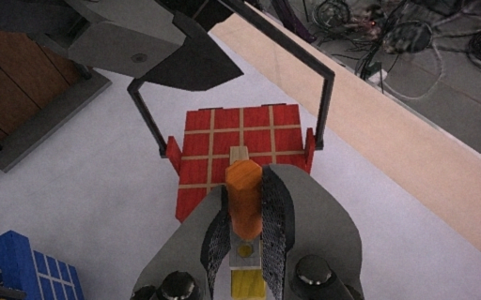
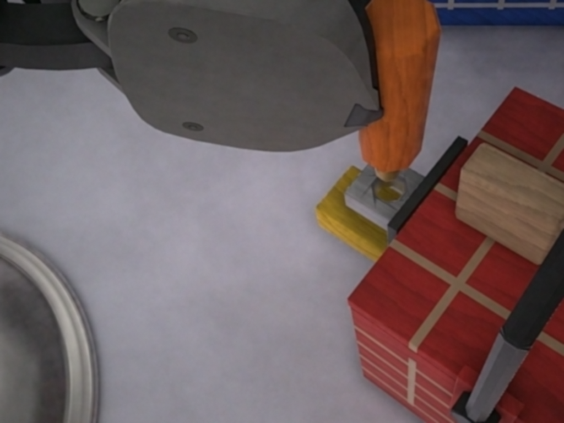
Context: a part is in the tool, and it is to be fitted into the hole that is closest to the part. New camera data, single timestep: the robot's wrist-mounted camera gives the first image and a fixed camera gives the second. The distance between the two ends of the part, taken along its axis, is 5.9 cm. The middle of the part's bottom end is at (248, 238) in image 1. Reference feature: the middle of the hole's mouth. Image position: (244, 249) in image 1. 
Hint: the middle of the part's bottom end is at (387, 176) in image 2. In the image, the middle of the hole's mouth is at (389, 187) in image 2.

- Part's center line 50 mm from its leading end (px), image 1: (244, 186)
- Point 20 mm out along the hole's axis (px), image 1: (240, 237)
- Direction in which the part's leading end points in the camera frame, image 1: [0.05, 0.61, 0.79]
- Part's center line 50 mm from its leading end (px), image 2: (396, 53)
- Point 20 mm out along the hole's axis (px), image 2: (387, 144)
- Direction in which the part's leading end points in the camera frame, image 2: [0.11, 0.38, 0.92]
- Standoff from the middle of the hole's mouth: 11.8 mm
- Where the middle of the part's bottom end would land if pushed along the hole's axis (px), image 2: (388, 199)
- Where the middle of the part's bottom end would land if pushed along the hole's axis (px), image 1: (250, 245)
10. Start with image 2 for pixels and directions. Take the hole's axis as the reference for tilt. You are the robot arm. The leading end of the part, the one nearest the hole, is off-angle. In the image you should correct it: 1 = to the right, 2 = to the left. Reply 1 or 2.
1
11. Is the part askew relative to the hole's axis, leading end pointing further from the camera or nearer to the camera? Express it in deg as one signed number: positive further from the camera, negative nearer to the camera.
5.7
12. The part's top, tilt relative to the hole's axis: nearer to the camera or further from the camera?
Nearer
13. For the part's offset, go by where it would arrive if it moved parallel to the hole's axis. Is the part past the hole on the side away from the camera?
No
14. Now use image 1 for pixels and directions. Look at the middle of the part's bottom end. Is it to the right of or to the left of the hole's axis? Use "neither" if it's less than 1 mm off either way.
Right
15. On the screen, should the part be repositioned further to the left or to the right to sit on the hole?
It should be repositioned further to the left.
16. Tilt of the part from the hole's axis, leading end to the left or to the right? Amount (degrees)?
Left, 4.3 degrees
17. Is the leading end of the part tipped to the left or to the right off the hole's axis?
Left
